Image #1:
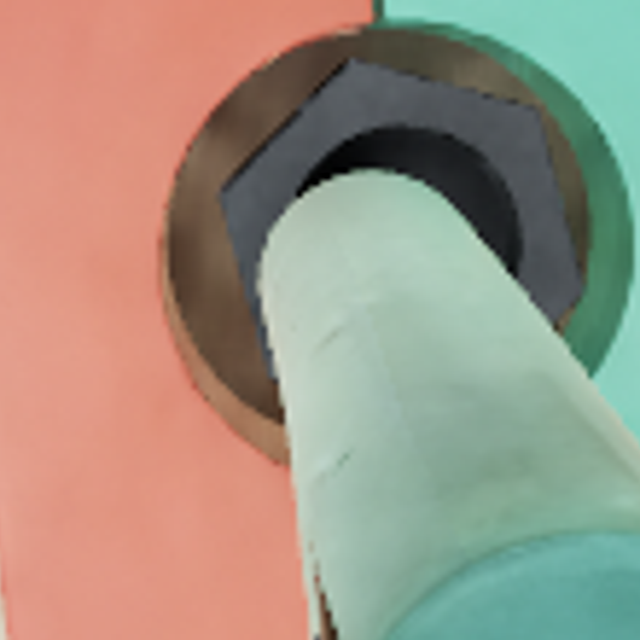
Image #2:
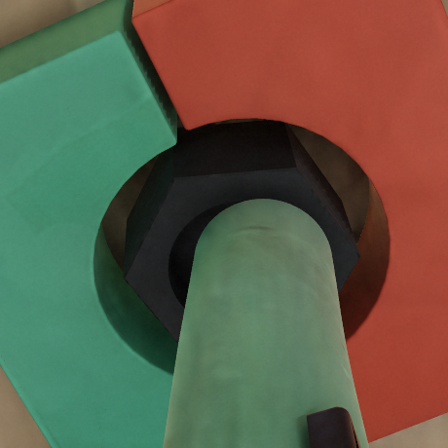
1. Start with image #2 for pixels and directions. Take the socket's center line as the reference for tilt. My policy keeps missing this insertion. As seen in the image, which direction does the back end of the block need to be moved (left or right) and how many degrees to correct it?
Right, 3 degrees
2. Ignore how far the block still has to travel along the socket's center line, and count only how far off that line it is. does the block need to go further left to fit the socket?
yes
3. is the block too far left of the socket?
no
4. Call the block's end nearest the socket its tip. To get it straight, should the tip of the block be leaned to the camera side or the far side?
Lean it 8° to the camera side.
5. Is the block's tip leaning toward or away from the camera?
It's leaning away from the camera.
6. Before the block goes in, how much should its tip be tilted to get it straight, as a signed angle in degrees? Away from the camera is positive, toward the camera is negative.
-8°
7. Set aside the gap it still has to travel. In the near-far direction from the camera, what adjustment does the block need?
Move it farther from the camera.
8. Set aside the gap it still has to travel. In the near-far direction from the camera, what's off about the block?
It's too near the camera.
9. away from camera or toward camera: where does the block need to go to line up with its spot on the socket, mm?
away from camera, 6.4 mm
